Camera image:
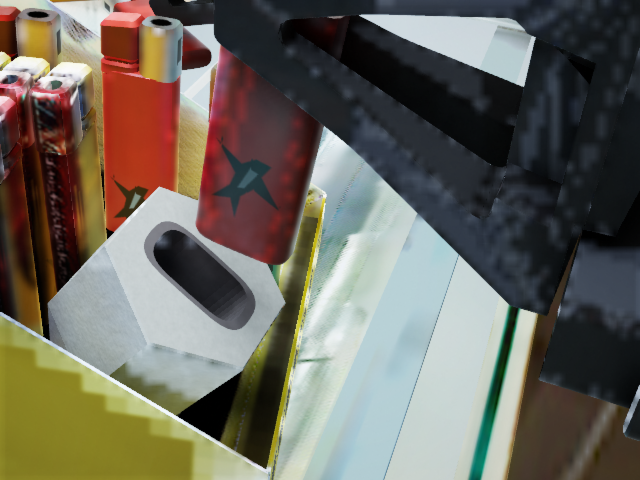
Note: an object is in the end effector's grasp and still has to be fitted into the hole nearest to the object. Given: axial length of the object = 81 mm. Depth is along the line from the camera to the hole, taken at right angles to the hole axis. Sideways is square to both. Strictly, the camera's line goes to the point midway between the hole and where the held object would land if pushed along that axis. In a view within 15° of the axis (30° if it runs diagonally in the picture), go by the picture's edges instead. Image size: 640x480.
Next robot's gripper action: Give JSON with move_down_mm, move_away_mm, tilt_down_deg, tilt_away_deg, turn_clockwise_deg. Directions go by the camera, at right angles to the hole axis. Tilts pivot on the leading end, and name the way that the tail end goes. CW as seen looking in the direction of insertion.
{"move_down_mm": -0.3, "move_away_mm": -3.0, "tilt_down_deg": 28, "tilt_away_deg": 5, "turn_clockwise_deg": 0}
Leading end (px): (243, 241)
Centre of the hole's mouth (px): (201, 275)
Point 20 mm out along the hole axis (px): (246, 236)
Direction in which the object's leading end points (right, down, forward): [-0.19, 0.72, 0.67]
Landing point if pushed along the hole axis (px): (209, 270)
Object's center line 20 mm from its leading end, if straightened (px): (293, 199)
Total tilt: 28°
